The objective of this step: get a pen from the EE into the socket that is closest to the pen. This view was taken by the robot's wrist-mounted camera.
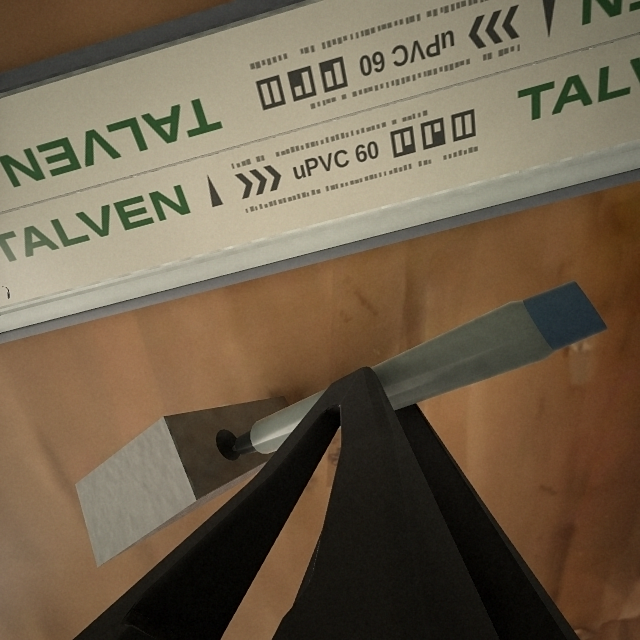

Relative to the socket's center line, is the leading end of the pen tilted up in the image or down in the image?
Up
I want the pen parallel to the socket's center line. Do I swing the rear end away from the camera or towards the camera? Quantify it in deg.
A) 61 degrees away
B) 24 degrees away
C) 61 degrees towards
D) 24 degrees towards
B
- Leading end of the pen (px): (233, 448)
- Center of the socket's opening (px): (228, 444)
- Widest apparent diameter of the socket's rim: 33 px
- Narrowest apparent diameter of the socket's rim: 21 px
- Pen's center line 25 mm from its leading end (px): (265, 435)
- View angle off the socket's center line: 54 degrees
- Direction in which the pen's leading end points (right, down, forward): [-0.68, 0.45, 0.58]
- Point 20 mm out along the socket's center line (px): (261, 420)
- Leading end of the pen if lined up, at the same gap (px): (230, 442)
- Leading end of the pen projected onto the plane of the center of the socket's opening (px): (231, 450)
